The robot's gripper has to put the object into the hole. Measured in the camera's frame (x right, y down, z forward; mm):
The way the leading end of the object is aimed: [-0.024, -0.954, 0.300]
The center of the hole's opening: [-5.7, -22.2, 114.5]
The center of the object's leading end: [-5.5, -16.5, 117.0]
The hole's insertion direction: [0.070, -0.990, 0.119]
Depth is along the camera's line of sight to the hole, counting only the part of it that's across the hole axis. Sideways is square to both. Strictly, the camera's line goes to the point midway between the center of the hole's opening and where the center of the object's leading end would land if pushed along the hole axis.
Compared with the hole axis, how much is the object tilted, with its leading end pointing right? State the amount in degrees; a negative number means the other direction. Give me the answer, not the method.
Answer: -5
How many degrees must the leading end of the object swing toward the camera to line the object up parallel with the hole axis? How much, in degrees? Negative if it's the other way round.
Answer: 11
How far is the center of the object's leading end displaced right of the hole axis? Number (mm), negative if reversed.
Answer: 0.8
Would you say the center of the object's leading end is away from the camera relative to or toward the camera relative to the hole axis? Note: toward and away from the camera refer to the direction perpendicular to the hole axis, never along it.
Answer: Away
